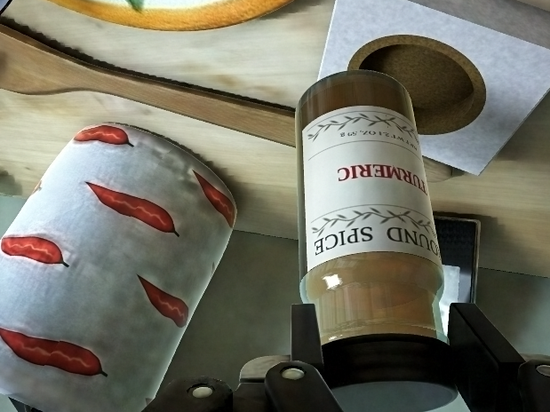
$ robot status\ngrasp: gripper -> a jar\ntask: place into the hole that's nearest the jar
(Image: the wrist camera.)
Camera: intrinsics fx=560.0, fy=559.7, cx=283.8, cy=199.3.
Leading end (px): x=352, y=109
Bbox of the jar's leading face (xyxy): [296, 66, 409, 144]
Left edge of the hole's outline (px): x=358, y=70
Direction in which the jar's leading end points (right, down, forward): [-0.01, -0.83, 0.55]
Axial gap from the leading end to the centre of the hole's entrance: 17.2 mm
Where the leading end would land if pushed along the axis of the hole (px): x=364, y=77
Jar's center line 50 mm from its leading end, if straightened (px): x=310, y=213
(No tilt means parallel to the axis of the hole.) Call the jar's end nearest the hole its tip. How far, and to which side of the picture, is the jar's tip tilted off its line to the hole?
21° to the left
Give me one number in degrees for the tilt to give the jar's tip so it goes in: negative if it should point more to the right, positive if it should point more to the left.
-21°
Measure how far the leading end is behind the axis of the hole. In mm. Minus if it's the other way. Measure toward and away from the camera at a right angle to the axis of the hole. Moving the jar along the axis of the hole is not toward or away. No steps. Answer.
2.9
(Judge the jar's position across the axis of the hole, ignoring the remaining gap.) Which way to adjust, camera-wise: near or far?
Near.
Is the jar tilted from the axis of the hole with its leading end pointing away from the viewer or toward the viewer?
Away
